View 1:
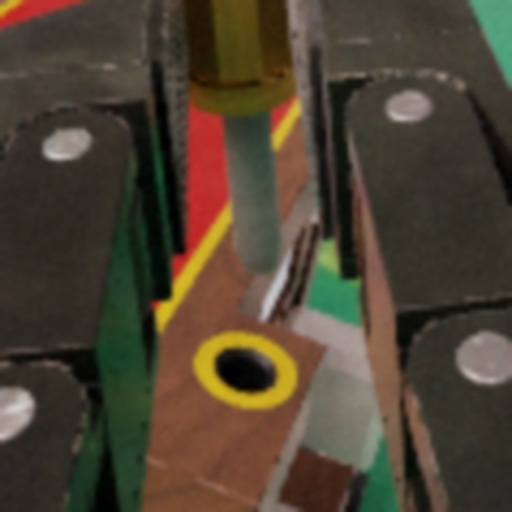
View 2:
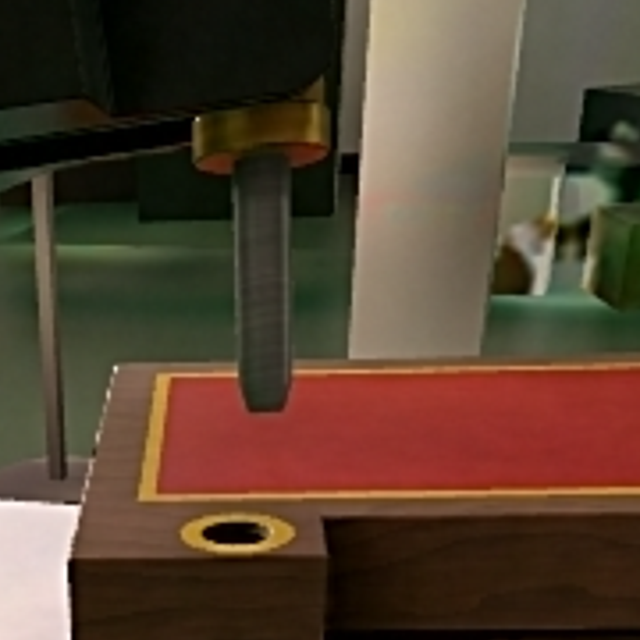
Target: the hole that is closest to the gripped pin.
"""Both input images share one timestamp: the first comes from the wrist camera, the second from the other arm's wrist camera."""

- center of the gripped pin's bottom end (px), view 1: (260, 266)
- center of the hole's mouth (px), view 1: (246, 369)
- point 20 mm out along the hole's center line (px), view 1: (278, 231)
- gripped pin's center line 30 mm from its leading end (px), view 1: (239, 43)
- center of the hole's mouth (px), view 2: (237, 532)
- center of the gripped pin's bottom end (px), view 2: (266, 412)
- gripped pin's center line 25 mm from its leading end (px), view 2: (261, 148)
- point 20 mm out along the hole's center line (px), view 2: (241, 342)
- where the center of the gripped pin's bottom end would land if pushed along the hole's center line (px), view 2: (262, 527)
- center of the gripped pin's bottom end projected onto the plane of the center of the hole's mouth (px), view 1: (240, 349)
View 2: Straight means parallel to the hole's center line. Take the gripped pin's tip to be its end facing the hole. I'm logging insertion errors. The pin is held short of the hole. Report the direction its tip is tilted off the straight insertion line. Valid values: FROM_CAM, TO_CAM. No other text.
TO_CAM
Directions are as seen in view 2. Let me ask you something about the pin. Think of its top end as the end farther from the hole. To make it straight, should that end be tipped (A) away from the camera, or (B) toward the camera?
B
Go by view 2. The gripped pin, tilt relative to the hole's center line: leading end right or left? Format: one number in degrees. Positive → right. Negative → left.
3
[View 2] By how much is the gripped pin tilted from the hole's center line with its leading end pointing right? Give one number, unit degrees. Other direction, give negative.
3
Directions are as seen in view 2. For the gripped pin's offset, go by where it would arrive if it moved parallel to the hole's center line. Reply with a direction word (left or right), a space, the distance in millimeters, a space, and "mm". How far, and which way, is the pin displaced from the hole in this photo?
right 2.9 mm
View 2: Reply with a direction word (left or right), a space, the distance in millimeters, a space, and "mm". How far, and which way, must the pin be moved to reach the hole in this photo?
left 2.9 mm
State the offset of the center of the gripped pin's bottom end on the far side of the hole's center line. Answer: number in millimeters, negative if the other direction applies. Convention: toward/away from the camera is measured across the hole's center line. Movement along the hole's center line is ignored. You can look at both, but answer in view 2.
1.8
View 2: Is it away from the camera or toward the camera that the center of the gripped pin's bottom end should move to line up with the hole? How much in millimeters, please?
toward, 1.8 mm
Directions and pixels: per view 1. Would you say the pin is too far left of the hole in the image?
Yes
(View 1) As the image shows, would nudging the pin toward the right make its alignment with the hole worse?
No
